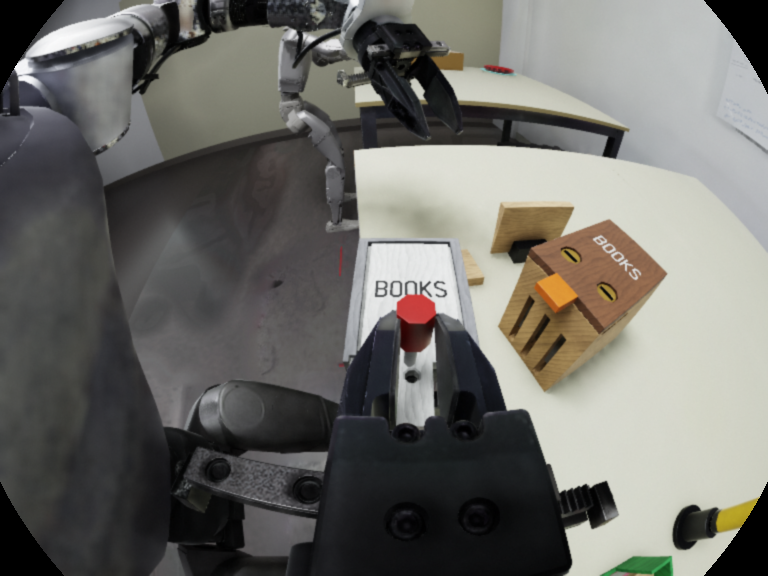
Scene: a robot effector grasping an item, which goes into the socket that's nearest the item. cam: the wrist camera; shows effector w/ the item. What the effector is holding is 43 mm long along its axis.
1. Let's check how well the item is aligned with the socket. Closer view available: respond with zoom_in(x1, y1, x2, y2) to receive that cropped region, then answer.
zoom_in(360, 310, 460, 410)
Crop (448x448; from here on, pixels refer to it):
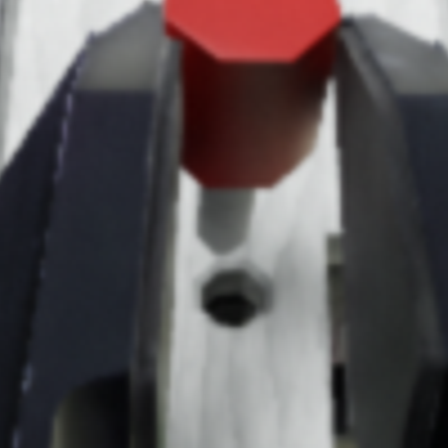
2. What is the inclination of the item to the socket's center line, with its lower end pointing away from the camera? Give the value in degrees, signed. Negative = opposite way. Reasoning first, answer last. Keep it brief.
If it were straight, the item would be seen about 26° from end-on
It's seen about 30° from end-on
Its top leans 30 - 26 = 4° farther from the camera, so its lower end points closer to the camera
Answer: -4
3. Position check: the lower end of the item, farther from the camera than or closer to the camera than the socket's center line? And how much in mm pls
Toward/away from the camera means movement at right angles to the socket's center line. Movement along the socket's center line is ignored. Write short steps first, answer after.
Lower end at x=220, y=245, socket at x=232, y=294
Gap along the axis ≈ 7.4 mm
Pushed straight in, it lands at x=218, y=273
Its miss has a component of 19.6 px farther from the camera
Scale that way ≈ 7.8 px/mm
Offset = 19.6 / 7.8 = 2.5 mm
Answer: 2.5 mm farther
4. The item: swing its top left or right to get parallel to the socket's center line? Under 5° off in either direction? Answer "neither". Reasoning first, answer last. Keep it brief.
Lower end at x=220, y=245
30 mm back along its center line: x=241, y=83
If it were straight, that would be at x=231, y=101
The difference has a component of 8.7 px right
At about 10.81 px/mm, that's 8.7 / 10.81 = 0.8 mm
Its top leans asin(0.8 / 30) = 2° that way, so its lower end points left
Answer: neither
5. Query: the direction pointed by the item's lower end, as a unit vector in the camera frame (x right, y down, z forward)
[0.00, 0.71, 0.71]
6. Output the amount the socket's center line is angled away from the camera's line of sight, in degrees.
24
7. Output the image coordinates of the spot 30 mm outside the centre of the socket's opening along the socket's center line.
x=245, y=166
